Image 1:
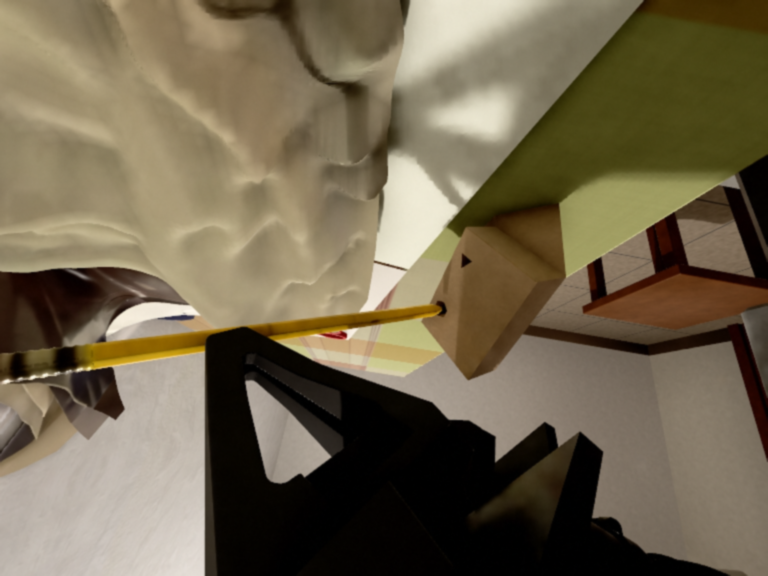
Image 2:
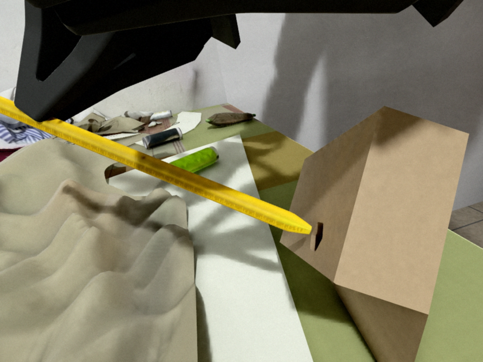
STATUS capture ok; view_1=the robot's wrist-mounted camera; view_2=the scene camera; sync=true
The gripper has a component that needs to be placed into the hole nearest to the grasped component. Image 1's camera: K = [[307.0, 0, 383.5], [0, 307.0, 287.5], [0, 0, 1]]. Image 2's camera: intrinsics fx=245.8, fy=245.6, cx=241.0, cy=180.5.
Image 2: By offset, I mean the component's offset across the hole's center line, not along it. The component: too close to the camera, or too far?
Too far

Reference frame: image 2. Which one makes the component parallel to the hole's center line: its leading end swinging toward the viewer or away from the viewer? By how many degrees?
8° away

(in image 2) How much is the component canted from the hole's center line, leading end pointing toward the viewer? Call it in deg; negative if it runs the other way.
8

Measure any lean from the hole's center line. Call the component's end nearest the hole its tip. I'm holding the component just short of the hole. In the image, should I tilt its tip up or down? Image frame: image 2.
Up

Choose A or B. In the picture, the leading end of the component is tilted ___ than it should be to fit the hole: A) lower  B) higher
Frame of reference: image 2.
A
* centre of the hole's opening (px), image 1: (440,308)
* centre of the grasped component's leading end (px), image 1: (440,308)
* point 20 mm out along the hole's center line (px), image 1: (416,313)
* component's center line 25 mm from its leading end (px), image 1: (413,312)
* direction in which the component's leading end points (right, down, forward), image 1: [0.76, -0.04, 0.65]
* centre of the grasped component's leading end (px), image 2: (311,230)
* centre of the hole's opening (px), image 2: (316,236)
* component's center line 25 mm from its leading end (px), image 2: (247,204)
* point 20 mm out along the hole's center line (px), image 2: (262,218)
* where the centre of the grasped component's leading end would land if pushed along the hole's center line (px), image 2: (316,232)
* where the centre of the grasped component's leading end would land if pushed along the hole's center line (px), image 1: (442,308)

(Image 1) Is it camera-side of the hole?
Yes.

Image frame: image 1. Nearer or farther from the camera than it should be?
nearer
